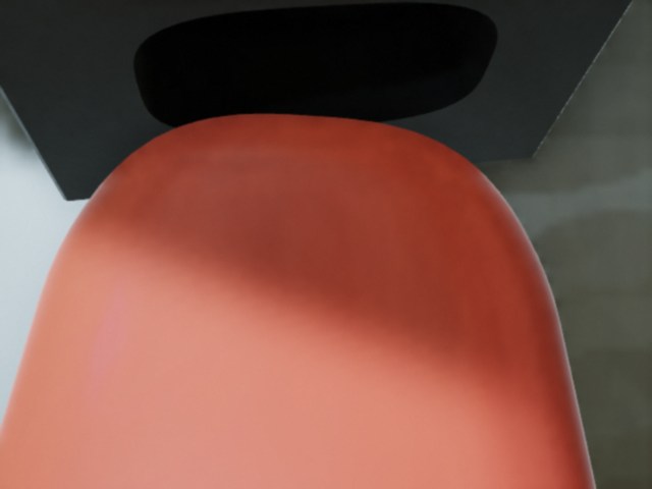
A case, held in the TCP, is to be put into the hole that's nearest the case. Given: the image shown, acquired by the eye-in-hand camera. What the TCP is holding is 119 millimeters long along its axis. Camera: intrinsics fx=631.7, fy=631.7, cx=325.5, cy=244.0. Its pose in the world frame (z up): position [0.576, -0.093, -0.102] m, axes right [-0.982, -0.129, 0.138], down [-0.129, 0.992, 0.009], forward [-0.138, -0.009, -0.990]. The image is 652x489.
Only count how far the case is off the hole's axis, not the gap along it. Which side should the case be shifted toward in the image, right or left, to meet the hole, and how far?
Right, 2.1 mm
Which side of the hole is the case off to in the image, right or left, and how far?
Left, 2.1 mm
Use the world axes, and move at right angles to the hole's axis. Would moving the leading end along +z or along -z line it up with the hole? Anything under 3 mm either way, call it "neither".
-z
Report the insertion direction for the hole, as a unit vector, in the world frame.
[0.21, -0.87, -0.45]
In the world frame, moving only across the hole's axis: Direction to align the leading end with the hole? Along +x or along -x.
-x
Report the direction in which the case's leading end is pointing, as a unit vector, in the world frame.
[0.04, -0.90, -0.42]
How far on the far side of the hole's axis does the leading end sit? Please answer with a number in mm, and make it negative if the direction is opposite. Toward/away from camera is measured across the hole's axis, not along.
-8.8
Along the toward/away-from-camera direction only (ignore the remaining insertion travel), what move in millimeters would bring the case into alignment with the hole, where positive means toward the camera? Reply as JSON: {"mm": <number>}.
{"mm": -8.8}
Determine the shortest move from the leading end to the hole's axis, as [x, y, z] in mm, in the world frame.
[-4.4, 2.8, -7.4]
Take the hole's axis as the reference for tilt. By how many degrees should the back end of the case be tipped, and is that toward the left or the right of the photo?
10.1°, toward the right.
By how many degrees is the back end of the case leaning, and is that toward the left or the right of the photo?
10.1°, toward the left.
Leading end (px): [309, 141]
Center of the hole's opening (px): [320, 74]
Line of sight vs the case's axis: 55.8 deg
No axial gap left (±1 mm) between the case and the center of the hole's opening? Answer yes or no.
No
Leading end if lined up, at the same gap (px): [342, 188]
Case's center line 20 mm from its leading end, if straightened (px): [349, 374]
